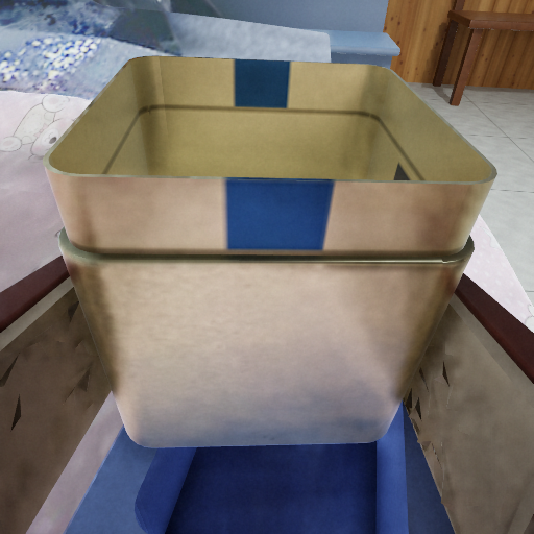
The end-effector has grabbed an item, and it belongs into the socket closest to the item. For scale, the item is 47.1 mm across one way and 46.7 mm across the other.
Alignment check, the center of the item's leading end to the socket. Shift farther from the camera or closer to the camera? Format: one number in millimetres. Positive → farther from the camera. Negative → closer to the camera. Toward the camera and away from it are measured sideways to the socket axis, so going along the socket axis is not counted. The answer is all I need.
-12.6
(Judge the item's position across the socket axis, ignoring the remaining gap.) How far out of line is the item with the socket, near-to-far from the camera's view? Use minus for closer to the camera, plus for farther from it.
+12.6 mm
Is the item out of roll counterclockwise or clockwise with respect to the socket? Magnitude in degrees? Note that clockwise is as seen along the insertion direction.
Counterclockwise, 15 deg
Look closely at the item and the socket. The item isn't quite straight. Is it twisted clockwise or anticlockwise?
anticlockwise
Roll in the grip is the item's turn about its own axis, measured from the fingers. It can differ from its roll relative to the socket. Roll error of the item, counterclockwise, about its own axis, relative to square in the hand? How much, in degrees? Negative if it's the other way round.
6
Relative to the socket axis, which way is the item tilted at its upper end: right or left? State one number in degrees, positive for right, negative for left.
1
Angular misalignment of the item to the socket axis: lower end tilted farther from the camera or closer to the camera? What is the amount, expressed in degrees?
Farther, 2 deg
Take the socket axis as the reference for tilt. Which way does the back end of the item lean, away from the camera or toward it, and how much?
Toward the camera, 2 degrees.
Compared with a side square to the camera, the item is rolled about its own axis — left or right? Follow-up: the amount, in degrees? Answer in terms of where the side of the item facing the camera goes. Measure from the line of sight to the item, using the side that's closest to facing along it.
Right, 4 deg
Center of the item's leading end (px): (257, 338)
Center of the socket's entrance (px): (286, 431)
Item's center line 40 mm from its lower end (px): (265, 165)
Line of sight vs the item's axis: 40 deg
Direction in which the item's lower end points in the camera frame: [-0.05, 0.76, 0.64]
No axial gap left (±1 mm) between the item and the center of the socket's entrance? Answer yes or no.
No
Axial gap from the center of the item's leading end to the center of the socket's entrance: 13.9 mm
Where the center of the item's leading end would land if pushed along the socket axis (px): (256, 378)
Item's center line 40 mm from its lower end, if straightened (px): (261, 161)
